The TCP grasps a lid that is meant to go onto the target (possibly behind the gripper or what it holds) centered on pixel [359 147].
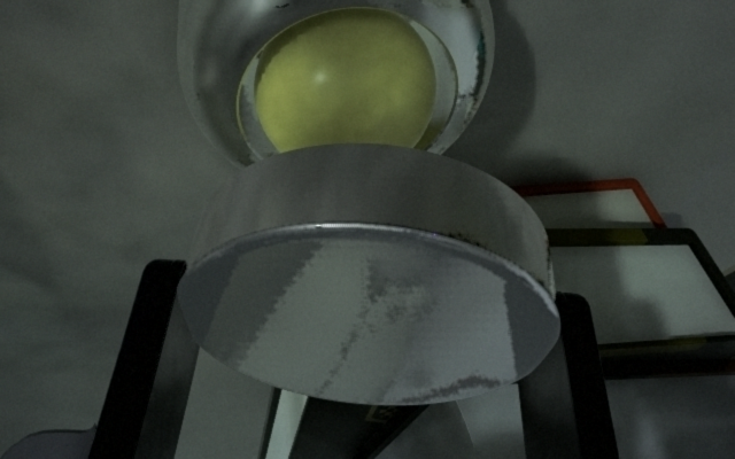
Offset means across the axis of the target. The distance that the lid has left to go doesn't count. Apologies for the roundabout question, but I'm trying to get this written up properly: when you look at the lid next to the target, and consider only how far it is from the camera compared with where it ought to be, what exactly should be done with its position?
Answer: Move it closer to the camera

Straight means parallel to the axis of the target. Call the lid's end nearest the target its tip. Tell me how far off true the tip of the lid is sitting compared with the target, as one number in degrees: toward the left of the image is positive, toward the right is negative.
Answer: -14°

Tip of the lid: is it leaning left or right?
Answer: Right.

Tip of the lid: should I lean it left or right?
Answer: Left.

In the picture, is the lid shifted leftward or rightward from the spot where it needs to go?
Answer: It's shifted leftward.
